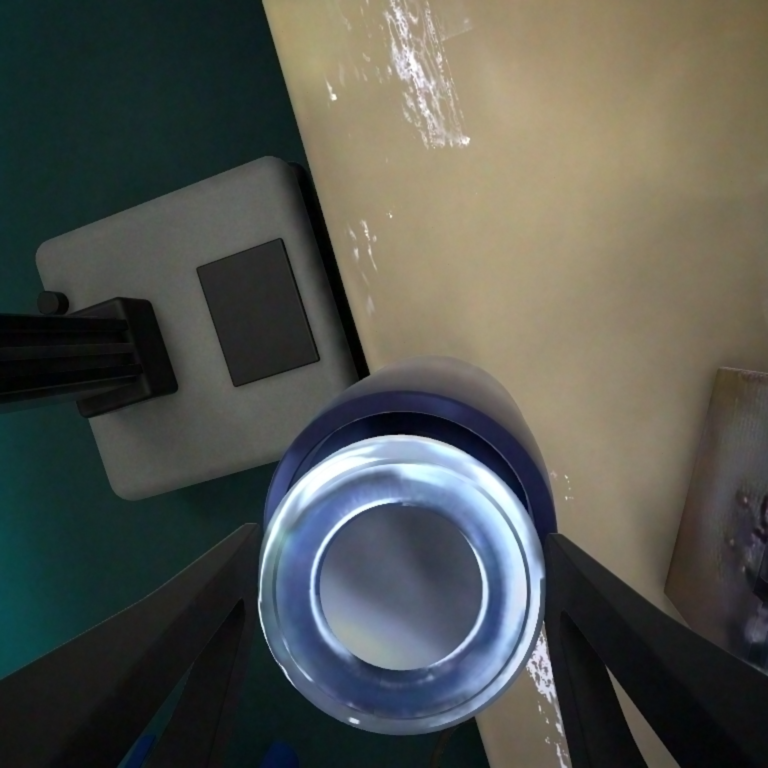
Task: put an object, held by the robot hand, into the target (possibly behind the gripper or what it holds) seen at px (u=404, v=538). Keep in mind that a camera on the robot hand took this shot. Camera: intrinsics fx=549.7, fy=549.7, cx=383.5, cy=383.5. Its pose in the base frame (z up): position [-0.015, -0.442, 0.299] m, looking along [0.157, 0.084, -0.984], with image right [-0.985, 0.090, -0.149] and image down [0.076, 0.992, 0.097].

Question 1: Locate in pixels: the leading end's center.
(400, 566)
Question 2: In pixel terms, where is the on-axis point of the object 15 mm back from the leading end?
(400, 588)
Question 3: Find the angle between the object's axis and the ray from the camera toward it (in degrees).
16°
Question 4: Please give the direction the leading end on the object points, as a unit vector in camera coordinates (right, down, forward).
[0.02, 0.04, 1.00]
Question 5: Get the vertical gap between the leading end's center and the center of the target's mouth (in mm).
8.3 mm
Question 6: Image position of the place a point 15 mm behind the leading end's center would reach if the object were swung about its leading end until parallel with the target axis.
(391, 598)
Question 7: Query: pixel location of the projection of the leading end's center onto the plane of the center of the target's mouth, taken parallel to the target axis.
(404, 552)
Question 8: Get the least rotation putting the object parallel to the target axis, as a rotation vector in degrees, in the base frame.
[-7, 8, 0]
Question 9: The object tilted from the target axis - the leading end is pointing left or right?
Left
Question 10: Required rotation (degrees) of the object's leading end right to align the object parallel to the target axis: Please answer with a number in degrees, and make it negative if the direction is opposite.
5
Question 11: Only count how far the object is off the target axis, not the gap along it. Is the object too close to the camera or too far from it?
Too far
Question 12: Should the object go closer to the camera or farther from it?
Closer
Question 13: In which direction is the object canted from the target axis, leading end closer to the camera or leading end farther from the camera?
Farther
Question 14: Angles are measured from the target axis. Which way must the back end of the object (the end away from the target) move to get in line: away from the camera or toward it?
Away from the camera
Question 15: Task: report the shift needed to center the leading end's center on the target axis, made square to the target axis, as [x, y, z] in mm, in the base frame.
[-0.4, -3.5, 0.0]
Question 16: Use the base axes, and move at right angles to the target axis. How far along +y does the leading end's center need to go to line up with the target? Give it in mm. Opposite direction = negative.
-3.5
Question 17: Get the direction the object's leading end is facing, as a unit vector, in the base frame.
[0.14, 0.13, -0.98]
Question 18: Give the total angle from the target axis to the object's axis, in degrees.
11°
